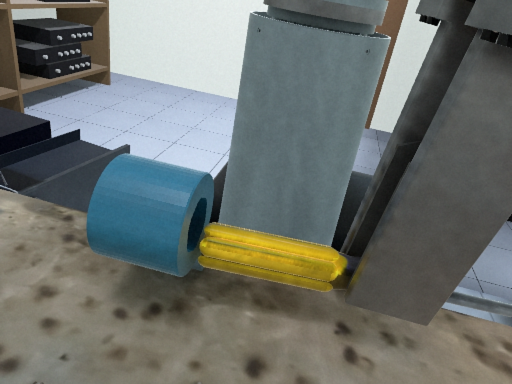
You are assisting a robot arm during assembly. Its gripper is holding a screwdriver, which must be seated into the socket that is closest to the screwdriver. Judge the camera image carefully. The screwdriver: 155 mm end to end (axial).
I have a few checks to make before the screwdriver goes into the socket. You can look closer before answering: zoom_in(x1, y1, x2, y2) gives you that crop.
zoom_in(150, 154, 380, 384)
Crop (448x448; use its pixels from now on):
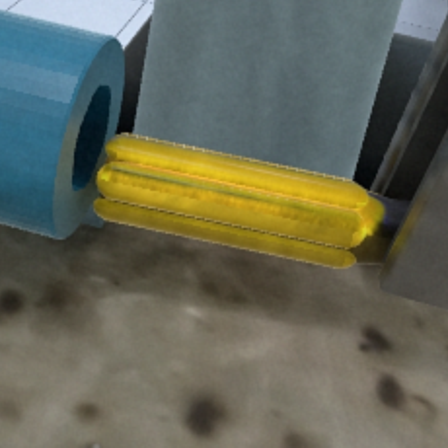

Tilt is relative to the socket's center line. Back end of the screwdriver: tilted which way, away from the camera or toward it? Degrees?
Away from the camera, 6°

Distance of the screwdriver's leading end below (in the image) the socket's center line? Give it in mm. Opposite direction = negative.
+5.8

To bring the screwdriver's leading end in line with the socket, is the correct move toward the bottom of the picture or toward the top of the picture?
Up

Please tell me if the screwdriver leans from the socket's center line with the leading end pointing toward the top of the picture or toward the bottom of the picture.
Down

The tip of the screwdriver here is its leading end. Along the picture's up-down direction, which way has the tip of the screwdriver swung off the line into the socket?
Downward

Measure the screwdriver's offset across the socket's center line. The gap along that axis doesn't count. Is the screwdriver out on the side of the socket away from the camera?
Yes
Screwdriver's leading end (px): (102, 172)
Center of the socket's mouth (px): (92, 137)
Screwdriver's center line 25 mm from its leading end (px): (231, 200)
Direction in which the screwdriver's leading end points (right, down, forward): [-0.98, -0.21, 0.00]
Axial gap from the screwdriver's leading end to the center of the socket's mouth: 1.5 mm
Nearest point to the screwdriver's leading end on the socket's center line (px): (100, 139)
